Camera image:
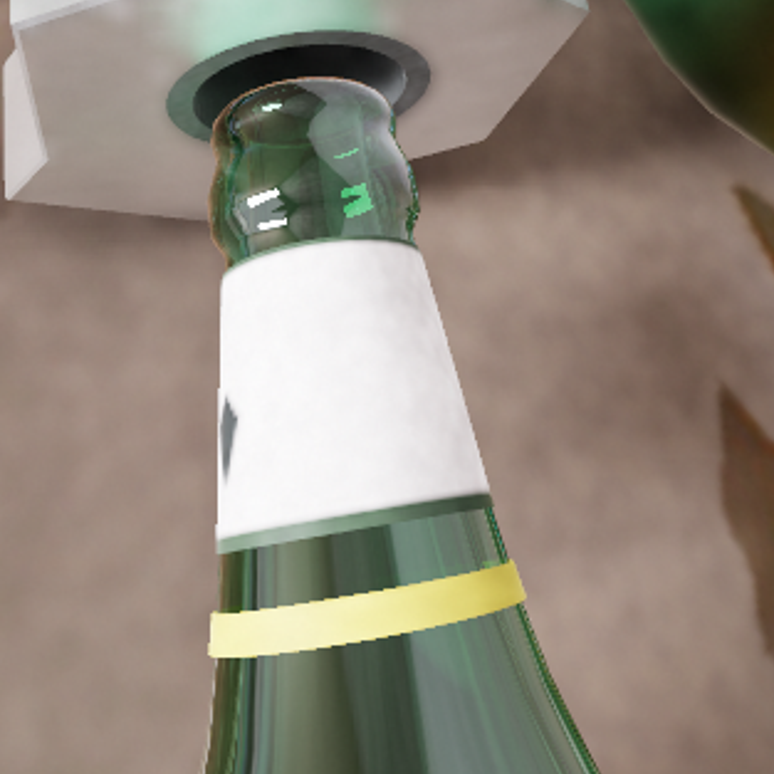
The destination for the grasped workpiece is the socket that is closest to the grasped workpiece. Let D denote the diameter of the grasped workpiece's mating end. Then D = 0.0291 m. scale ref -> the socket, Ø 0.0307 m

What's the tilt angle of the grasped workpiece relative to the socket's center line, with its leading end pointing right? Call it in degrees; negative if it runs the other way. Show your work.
Leading end at (302, 116)
50 mm back along its center line: (350, 478)
If it were straight, that would be at (355, 478)
The difference has a component of 4.5 px left
At about 8.08 px/mm, that's 4.5 / 8.08 = 0.6 mm
Its back end leans asin(0.6 / 50) = 1° that way, so its leading end points right
Final answer: 1
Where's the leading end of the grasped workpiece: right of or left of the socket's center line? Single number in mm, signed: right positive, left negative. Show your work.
Leading end at (302, 116), socket at (301, 97)
Gap along the axis ≈ 1.8 mm
Pushed straight in, it lands at (300, 105)
Its miss has a component of 1.4 px left
Scale that way ≈ 6.92 px/mm
Offset = 1.4 / 6.92 = 0.2 mm
Final answer: -0.2
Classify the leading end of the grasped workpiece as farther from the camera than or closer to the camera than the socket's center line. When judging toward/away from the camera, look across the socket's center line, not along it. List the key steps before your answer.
Leading end at (302, 116), socket at (301, 97)
Gap along the axis ≈ 1.8 mm
Pushed straight in, it lands at (300, 105)
Its miss has a component of 8.3 px farther from the camera
Scale that way ≈ 2.93 px/mm
Offset = 8.3 / 2.93 = 2.8 mm
Final answer: farther
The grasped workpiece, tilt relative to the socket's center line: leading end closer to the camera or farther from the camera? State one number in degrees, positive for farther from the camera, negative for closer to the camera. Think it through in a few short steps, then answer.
If it were straight, the grasped workpiece would be seen about 66° from end-on
It's seen about 65° from end-on
Its back end leans 66 - 65 = 1° closer to the camera, so its leading end points farther from the camera
Final answer: 1
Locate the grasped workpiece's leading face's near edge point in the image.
(296, 75)
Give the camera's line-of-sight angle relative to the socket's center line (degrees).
65°
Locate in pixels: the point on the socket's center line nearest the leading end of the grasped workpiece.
(302, 108)
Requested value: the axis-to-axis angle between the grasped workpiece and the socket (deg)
1°
